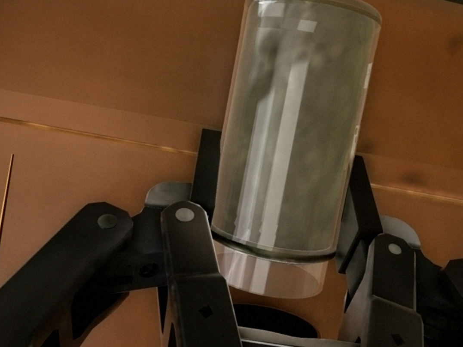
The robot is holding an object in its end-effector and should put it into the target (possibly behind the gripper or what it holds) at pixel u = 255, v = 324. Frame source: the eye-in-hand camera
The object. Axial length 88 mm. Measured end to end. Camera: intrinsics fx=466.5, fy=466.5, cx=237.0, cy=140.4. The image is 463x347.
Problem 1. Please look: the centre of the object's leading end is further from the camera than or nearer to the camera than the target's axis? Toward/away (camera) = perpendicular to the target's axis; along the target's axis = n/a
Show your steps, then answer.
Leading end at (262, 272), target at (255, 324)
Gap along the axis ≈ 19.5 mm
Pushed straight in, it lands at (255, 331)
Its miss has a component of 7.1 px nearer to the camera
Scale that way ≈ 1.07 px/mm
Offset = 7.1 / 1.07 = 6.6 mm
Final answer: nearer

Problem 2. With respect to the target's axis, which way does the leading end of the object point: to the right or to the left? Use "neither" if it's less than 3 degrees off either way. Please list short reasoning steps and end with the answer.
Leading end at (262, 272)
50 mm back along its center line: (291, 123)
If it were straight, that would be at (279, 122)
The difference has a component of 11.4 px to the right
At about 3.06 px/mm, that's 11.4 / 3.06 = 3.7 mm
Its rear end leans asin(3.7 / 50) = 4° that way, so its leading end points to the left
Final answer: left

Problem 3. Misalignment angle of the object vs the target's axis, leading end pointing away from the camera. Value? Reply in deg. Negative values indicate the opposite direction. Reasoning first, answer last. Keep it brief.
If it were straight, the object would be seen about 77° from end-on
It's seen about 72° from end-on
Its rear end leans 77 - 72 = 5° nearer to the camera, so its leading end points further from the camera
Final answer: +5
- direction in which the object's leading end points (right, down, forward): [-0.18, 0.98, 0.06]
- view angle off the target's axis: 71 degrees
